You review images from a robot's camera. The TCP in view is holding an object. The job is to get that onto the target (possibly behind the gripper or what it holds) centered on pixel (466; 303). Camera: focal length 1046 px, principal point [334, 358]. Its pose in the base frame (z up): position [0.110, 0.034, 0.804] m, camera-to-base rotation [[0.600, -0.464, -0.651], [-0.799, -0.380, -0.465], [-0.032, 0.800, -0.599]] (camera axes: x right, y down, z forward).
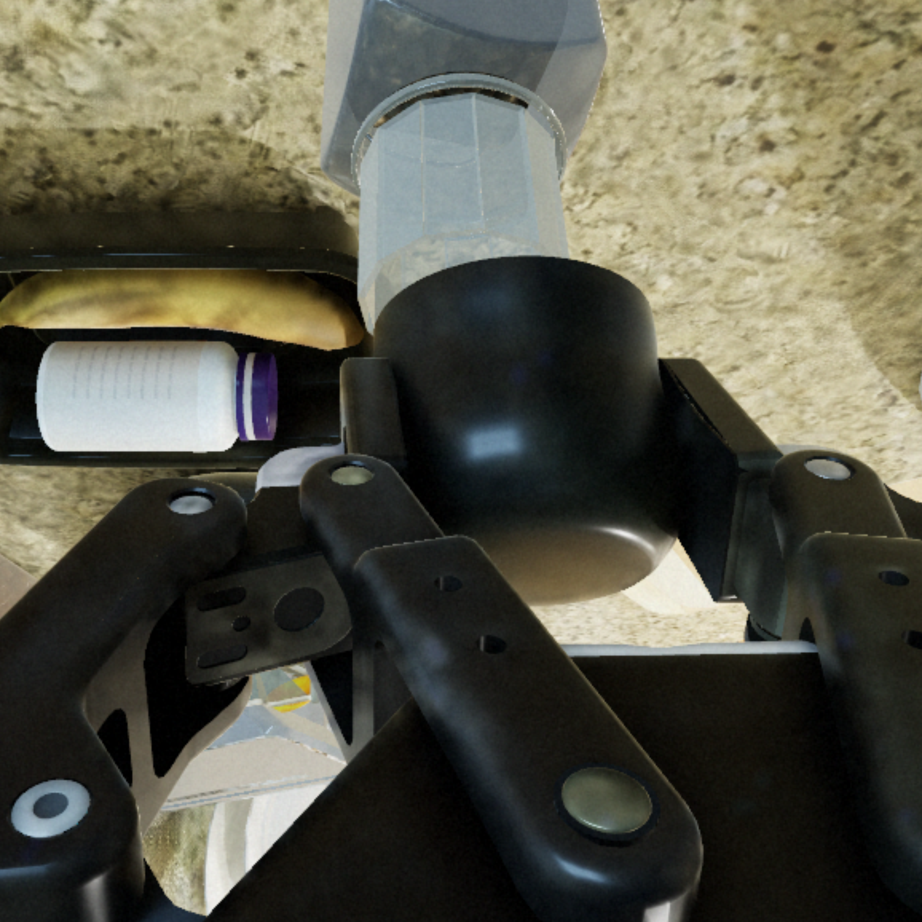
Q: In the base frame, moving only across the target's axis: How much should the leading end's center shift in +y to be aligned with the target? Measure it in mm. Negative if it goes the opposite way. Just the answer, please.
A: -3.4

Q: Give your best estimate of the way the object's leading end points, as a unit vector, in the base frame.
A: [0.09, 0.08, -0.99]

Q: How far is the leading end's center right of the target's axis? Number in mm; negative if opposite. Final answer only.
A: 7.5

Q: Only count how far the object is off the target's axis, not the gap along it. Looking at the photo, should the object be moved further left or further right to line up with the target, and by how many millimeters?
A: Further left, 7.5 mm

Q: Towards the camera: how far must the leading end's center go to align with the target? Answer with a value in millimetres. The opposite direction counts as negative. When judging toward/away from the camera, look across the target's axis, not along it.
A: -11.9

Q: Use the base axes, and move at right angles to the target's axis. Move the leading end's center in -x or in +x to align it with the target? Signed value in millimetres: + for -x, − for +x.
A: 13.6

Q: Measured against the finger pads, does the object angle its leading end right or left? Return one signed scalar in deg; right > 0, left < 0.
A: 1.9

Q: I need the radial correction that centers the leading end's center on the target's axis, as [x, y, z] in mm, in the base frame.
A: [-13.6, -3.4, 0.0]

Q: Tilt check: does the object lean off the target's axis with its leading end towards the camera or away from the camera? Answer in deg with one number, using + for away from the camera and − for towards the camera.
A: -7.3

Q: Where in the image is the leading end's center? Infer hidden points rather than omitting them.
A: [510, 335]

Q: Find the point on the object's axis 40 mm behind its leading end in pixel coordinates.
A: [527, 564]

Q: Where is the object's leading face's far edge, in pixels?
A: [513, 398]

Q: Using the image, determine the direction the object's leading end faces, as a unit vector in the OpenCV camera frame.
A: [0.02, -0.87, 0.49]

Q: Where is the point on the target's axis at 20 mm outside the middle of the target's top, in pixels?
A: [470, 390]

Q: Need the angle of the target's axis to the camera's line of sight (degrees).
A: 50.2°

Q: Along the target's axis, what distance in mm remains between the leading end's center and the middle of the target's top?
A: 17.5 mm

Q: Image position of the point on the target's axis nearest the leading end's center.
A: [470, 379]
